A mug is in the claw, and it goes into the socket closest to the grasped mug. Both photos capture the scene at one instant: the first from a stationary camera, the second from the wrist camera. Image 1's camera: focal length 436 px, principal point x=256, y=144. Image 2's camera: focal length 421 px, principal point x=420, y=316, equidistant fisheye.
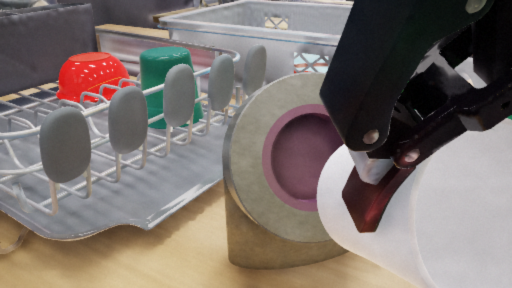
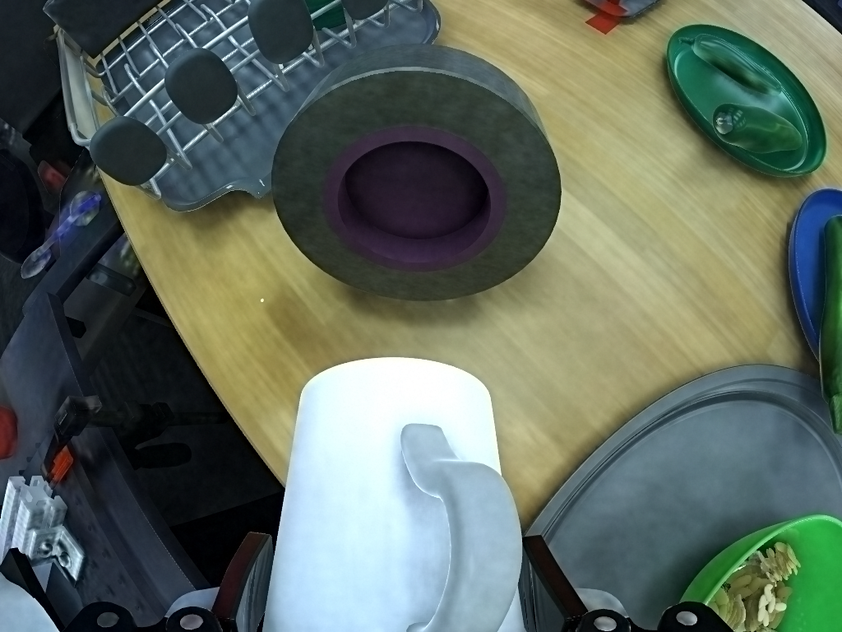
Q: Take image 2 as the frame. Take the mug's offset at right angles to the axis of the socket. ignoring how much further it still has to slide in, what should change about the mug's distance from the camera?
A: make it closer
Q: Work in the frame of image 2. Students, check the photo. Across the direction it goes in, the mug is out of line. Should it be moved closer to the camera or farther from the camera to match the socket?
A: Closer
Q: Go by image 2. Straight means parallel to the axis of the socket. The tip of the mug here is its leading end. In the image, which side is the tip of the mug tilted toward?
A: Left
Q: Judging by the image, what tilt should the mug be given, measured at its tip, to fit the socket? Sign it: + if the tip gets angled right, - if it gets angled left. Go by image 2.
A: 5°
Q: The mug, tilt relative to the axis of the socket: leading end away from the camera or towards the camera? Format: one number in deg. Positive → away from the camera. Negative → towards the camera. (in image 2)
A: 2
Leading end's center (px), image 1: x=368, y=194
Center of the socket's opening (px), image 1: x=314, y=157
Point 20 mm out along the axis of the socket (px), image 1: x=324, y=158
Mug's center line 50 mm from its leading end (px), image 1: x=432, y=205
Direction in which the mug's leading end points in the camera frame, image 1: [-0.31, 0.02, 0.95]
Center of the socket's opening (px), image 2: x=413, y=208
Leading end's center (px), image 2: x=395, y=407
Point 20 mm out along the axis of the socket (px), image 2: x=409, y=239
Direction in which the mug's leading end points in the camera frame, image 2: [-0.02, -0.78, 0.62]
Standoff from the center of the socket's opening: 83 mm
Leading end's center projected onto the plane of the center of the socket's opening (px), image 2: x=413, y=238
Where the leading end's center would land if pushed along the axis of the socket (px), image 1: x=314, y=181
